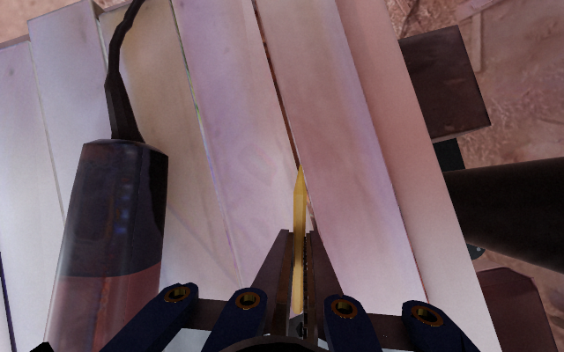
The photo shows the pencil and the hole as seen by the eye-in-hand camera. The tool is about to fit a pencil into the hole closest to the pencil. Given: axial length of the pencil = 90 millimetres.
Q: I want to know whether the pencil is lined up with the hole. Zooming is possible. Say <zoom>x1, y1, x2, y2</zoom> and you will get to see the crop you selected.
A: <zoom>260, 252, 360, 352</zoom>
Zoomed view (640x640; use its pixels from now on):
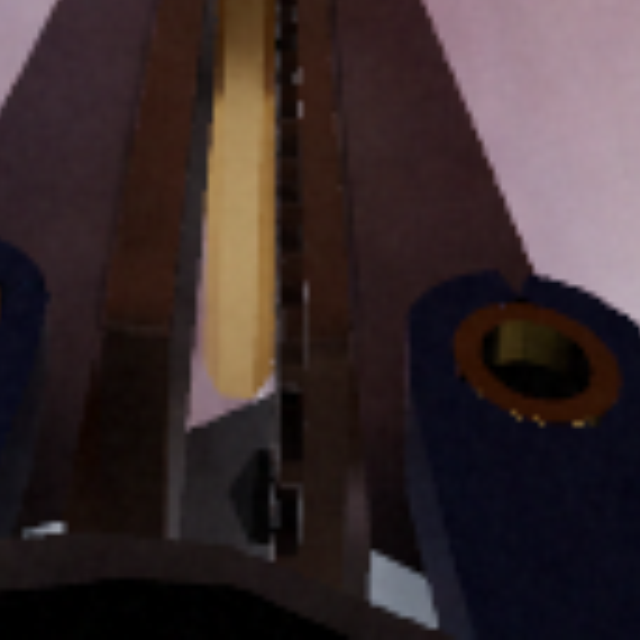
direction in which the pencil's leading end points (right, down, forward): [0.01, 0.95, 0.31]
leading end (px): (238, 369)
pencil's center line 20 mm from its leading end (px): (242, 201)
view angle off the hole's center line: 31 degrees
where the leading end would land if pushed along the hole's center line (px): (235, 449)
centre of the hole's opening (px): (279, 497)

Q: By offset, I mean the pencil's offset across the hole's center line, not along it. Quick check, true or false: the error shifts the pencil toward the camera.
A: False

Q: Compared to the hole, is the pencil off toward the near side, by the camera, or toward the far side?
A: Toward the far side, 4 mm.

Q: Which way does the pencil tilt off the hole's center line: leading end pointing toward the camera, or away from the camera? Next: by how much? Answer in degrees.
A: 4 degrees toward

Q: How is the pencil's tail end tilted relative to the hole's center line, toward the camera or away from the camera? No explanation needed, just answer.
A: away
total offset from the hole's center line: 6 mm
